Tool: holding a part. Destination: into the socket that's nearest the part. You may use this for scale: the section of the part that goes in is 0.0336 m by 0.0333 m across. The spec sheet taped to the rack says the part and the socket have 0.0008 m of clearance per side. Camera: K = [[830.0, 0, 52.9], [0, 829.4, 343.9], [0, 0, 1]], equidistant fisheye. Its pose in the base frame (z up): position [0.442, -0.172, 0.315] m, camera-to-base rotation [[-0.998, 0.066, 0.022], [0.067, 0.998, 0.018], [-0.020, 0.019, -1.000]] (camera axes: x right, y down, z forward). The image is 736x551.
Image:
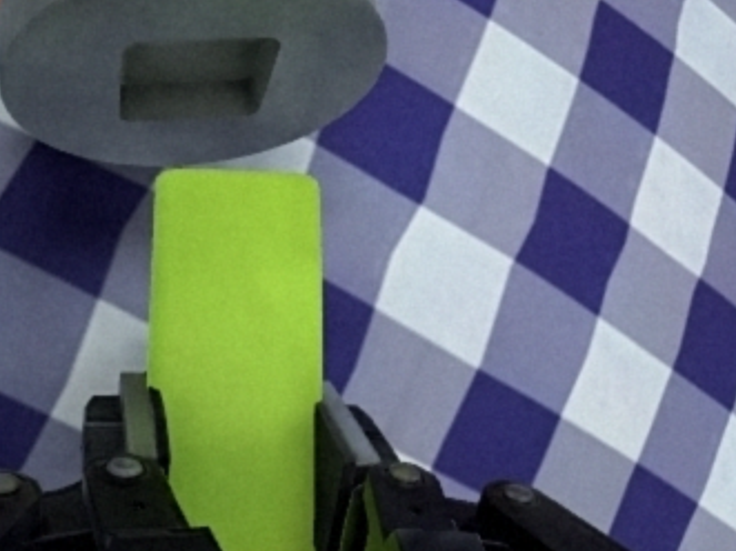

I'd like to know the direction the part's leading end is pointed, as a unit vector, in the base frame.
[-0.13, -0.97, -0.23]
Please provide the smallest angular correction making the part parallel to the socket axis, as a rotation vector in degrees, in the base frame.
[2, -2, 7]
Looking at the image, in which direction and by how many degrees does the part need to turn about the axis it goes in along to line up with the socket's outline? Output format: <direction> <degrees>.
clockwise 5
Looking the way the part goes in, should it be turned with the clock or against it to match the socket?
With it
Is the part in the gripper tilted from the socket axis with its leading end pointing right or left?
right
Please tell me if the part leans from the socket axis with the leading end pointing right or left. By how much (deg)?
right, 8 deg
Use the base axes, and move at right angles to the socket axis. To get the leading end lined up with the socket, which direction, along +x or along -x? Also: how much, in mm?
+x, 5 mm
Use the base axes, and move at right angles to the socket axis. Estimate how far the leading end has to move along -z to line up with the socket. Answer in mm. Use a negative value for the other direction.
0
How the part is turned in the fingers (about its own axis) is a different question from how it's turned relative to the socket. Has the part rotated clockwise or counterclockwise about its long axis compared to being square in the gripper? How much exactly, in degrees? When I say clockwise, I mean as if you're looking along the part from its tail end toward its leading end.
counterclockwise, 7 deg
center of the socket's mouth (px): (196, 81)
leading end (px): (233, 197)
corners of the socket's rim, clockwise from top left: (121, 43), (283, 37), (257, 115), (118, 122)
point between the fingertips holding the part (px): (219, 417)
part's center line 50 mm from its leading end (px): (228, 427)
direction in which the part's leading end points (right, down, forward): [0.07, -0.98, 0.21]
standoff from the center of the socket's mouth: 30 mm
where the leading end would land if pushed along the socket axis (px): (215, 81)
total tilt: 8 deg
